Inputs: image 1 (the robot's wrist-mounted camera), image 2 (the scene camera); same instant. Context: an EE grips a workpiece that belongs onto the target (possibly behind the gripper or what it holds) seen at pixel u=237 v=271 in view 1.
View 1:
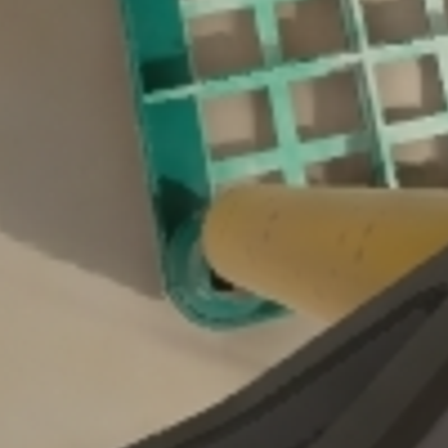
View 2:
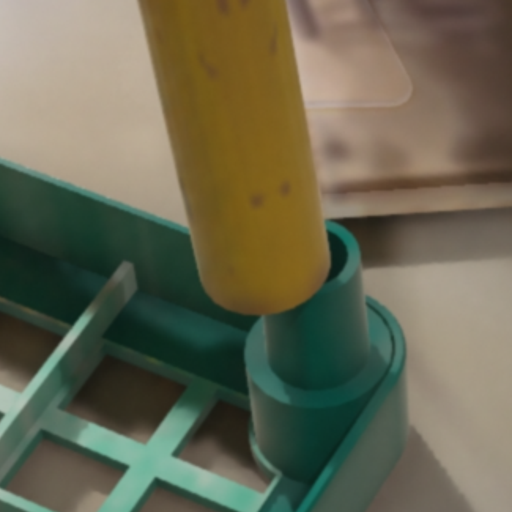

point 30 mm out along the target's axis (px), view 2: (293,117)
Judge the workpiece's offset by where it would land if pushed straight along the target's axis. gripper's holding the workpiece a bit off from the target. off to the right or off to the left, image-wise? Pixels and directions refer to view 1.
to the right
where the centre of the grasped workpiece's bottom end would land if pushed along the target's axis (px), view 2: (266,280)
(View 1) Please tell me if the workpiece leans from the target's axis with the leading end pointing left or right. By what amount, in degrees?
4° left
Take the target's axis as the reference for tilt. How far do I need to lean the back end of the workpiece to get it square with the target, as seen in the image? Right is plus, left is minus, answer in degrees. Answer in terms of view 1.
-4°
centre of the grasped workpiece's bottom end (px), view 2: (265,266)
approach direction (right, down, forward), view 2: [0.09, 0.66, 0.74]
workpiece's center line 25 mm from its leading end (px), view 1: (276,240)
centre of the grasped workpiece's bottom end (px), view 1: (249,234)
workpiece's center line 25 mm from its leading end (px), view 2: (241,145)
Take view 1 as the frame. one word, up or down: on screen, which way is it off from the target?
up
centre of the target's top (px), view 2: (308,256)
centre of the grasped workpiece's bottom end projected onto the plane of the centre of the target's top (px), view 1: (247,233)
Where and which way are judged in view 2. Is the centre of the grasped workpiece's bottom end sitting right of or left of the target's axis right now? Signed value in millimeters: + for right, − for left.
-6.5
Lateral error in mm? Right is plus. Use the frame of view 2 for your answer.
-6.5 mm
